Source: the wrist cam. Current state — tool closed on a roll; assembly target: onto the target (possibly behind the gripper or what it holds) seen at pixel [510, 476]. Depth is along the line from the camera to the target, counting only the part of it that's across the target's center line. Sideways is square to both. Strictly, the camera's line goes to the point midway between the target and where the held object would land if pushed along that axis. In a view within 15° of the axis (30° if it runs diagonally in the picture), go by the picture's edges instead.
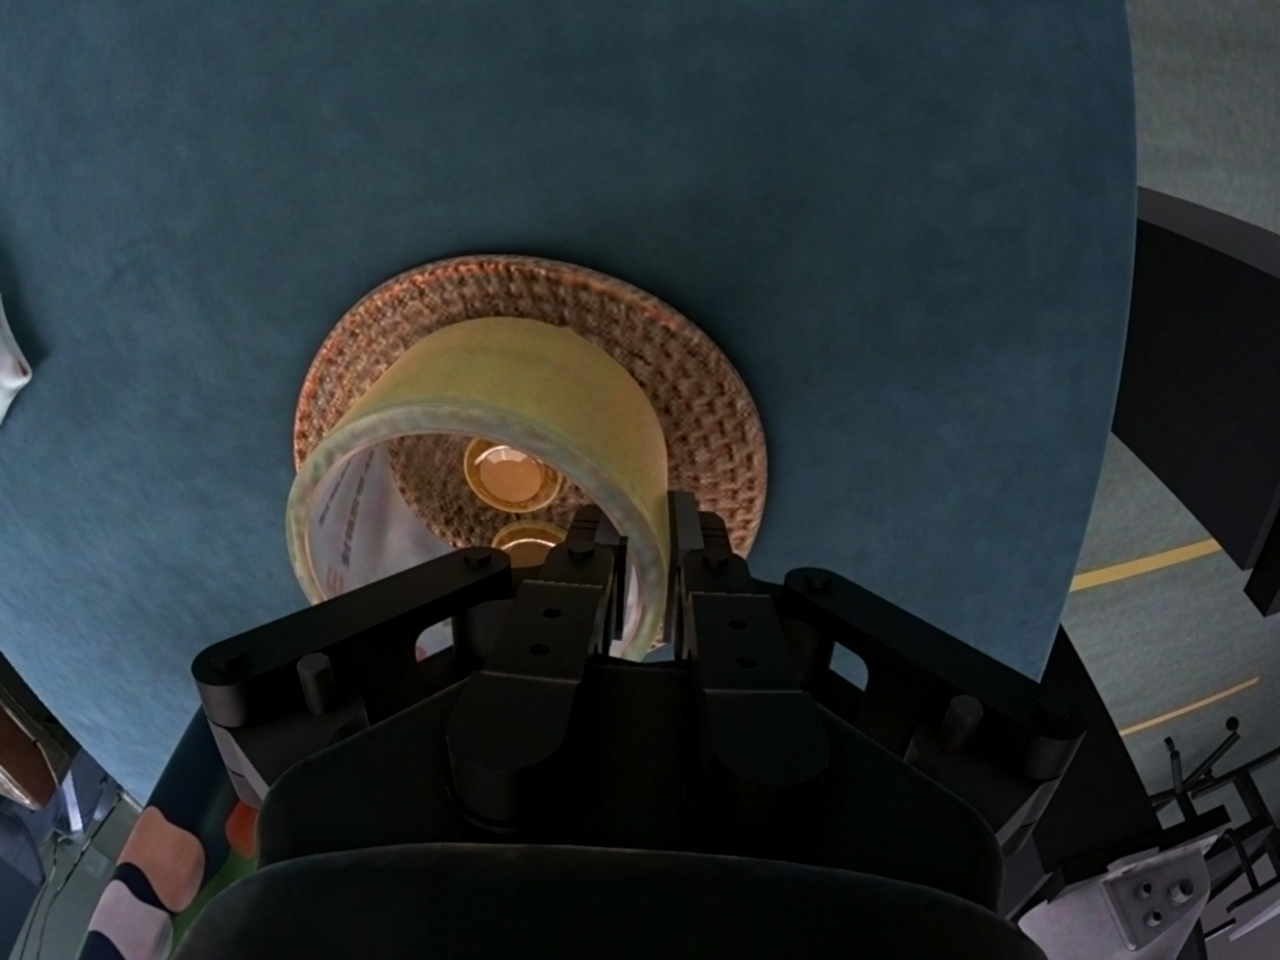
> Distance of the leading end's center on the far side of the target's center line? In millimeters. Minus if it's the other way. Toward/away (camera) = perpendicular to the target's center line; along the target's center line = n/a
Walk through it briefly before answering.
Leading end at (511, 465), target at (510, 476)
Gap along the axis ≈ 1.7 mm
Pushed straight on, it lands at (513, 462)
Its miss has a component of 13.9 px toward the camera
Scale that way ≈ 2.82 px/mm
Offset = 13.9 / 2.82 = 4.9 mm
Answer: -4.9
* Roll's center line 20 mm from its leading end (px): (496, 504)
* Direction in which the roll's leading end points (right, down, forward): [0.04, -0.53, 0.85]
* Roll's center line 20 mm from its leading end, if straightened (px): (495, 505)
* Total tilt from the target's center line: 1°
